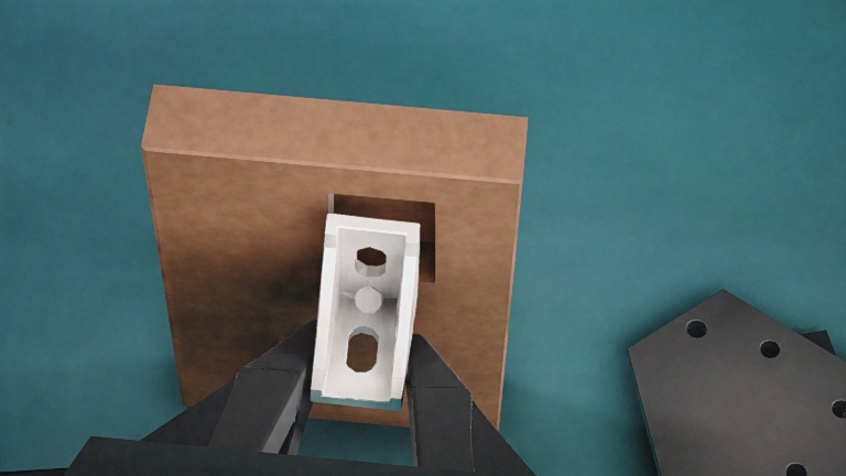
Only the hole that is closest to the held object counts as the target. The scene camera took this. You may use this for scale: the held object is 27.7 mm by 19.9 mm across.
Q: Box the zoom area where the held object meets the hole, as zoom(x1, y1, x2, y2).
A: zoom(210, 90, 500, 380)
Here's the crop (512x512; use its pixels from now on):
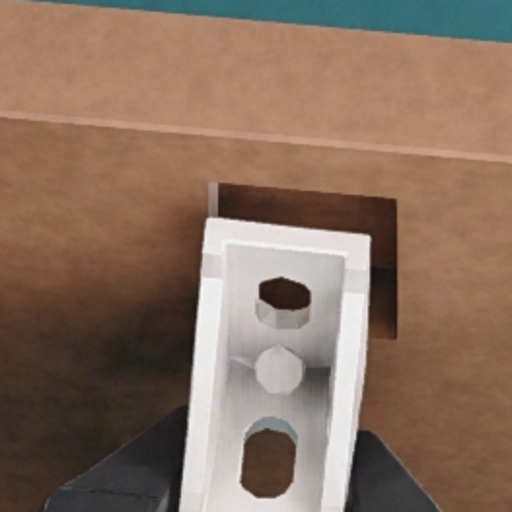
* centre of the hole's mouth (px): [302, 262]
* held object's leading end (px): [285, 292]
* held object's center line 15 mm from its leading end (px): [271, 401]
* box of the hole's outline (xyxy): [203, 181, 402, 340]
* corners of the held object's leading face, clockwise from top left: [201, 216], [375, 234], [365, 365], [199, 347]
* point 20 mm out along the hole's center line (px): [283, 408]
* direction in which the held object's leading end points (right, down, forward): [0.10, -0.83, 0.56]
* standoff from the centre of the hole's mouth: 6 mm
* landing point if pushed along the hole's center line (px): [290, 249]
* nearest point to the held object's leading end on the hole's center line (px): [296, 305]
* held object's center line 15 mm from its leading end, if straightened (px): [270, 403]
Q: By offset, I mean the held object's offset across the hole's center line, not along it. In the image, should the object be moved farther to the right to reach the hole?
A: Yes
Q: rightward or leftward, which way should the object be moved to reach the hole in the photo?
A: rightward
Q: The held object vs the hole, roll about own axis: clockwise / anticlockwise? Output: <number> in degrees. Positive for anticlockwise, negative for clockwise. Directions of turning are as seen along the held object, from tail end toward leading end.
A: -2
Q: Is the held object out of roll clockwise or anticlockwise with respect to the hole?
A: clockwise
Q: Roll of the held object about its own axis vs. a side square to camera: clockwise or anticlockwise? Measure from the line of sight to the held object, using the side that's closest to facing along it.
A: anticlockwise
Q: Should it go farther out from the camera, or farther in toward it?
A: Farther out from the camera, 3 mm.
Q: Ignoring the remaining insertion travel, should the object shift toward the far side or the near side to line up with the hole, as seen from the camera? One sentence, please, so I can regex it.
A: It should shift toward the far side.
